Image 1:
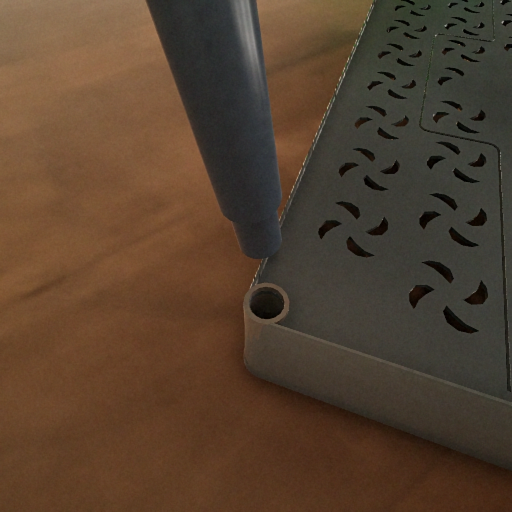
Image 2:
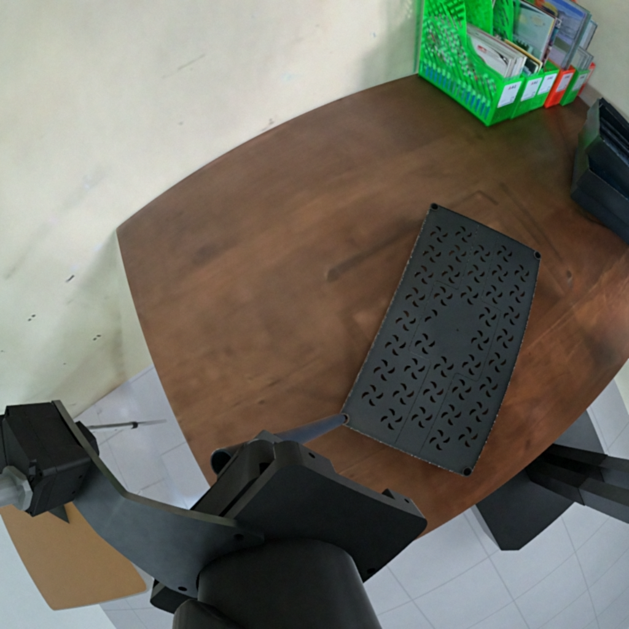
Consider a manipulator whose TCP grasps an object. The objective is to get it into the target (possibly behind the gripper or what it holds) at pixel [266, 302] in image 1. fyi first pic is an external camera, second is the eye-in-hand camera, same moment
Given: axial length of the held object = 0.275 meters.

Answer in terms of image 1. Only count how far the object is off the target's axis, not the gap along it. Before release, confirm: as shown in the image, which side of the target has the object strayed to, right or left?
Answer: Left

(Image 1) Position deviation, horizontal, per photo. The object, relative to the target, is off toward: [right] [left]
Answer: Left

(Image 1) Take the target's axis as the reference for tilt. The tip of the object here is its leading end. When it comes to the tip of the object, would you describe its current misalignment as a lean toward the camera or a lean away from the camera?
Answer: Away

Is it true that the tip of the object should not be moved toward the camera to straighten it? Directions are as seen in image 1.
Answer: No

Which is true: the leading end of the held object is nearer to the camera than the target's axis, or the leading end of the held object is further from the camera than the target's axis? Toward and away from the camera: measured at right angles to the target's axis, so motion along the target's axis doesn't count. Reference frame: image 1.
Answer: further

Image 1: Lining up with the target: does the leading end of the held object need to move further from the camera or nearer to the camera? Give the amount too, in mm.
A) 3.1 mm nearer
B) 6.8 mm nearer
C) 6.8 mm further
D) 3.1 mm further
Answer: A

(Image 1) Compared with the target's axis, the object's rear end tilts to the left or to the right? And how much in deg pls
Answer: 9° left

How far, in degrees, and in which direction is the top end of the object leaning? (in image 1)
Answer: 9° to the left
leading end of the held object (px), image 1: (260, 241)
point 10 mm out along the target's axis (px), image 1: (267, 288)
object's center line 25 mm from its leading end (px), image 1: (245, 178)
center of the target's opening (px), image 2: (343, 418)
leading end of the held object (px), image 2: (340, 418)
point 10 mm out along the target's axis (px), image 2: (343, 419)
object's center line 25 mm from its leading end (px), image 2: (336, 420)
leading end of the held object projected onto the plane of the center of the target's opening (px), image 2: (341, 416)
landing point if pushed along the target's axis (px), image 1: (259, 294)
